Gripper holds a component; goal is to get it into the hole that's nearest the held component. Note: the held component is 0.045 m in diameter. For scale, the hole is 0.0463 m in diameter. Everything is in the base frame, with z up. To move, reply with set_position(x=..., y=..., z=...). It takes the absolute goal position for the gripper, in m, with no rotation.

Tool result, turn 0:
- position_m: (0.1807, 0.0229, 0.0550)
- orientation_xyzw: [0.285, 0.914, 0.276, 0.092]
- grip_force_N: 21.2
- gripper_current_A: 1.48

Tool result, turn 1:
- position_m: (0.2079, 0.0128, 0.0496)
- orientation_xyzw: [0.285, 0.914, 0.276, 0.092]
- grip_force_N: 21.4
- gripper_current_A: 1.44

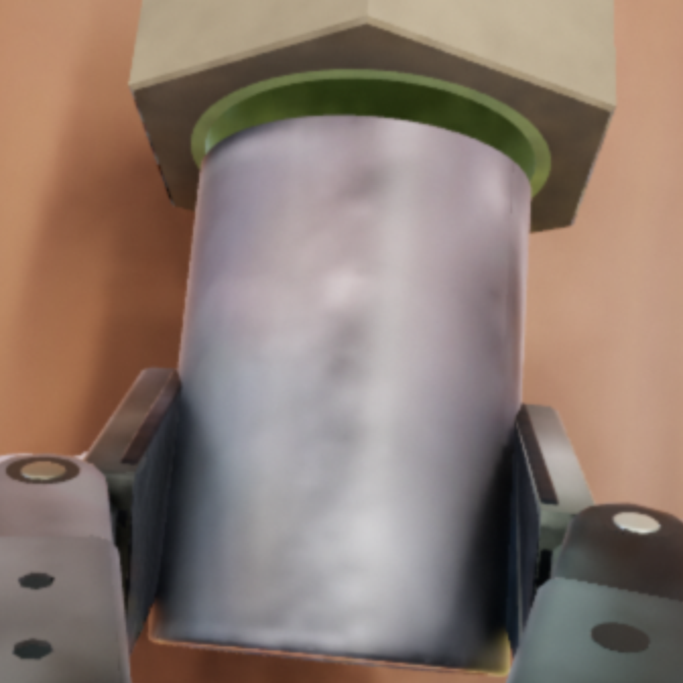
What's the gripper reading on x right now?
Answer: 0.2079 m
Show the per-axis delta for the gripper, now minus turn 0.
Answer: (0.0272, -0.0101, -0.0054)
